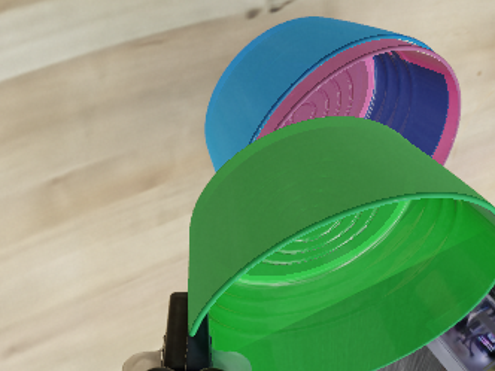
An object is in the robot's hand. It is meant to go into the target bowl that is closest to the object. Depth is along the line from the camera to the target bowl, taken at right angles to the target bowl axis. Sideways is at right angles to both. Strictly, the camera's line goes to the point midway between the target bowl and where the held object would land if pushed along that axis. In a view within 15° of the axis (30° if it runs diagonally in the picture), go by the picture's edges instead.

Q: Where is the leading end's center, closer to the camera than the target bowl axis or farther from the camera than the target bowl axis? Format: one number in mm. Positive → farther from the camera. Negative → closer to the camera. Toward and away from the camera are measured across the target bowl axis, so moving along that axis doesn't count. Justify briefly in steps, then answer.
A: Leading end at (307, 207), target bowl at (363, 170)
Gap along the axis ≈ 11.9 mm
Pushed straight in, it lands at (290, 189)
Its miss has a component of 38.0 px closer to the camera
Scale that way ≈ 1.39 px/mm
Offset = 38.0 / 1.39 = 27.3 mm
So: -27.3

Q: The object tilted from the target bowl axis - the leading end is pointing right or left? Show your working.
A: Leading end at (307, 207)
50 mm back along its center line: (357, 316)
If it were straight, that would be at (389, 299)
The difference has a component of 34.8 px left
At about 2.92 px/mm, that's 34.8 / 2.92 = 11.9 mm
Its tail end leans asin(11.9 / 50) = 14° that way, so its leading end points right
So: right

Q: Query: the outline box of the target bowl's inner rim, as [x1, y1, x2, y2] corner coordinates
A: [246, 51, 459, 270]

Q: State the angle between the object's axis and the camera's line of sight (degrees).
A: 54

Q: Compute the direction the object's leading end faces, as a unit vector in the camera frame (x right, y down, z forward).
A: [-0.24, -0.83, 0.50]

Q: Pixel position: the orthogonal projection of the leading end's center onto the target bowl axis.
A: (380, 187)

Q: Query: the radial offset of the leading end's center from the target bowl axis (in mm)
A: 38.3
